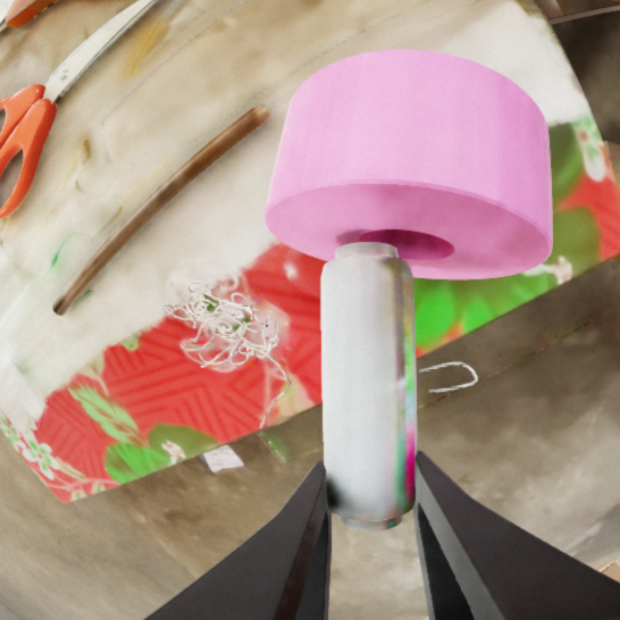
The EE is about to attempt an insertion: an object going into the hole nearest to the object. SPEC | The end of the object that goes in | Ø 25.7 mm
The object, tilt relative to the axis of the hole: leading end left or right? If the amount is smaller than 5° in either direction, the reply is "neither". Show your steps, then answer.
Leading end at (366,251)
50 mm back along its center line: (370,429)
If it were straight, that would be at (343,427)
The difference has a component of 26.5 px right
At about 3.63 px/mm, that's 26.5 / 3.63 = 7.3 mm
Its back end leans asin(7.3 / 50) = 8° that way, so its leading end points left
Answer: left

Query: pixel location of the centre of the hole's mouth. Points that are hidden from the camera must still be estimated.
(406,246)

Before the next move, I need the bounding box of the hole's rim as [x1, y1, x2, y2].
[358, 229, 455, 259]

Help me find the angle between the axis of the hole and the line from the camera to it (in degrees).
73°

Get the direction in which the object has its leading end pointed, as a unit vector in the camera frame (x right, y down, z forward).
[-0.02, -1.00, 0.10]

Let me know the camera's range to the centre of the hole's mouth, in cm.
11.3 cm

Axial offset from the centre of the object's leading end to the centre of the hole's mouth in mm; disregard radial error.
2.8 mm

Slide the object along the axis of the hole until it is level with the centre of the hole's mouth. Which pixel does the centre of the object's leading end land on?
(367,242)
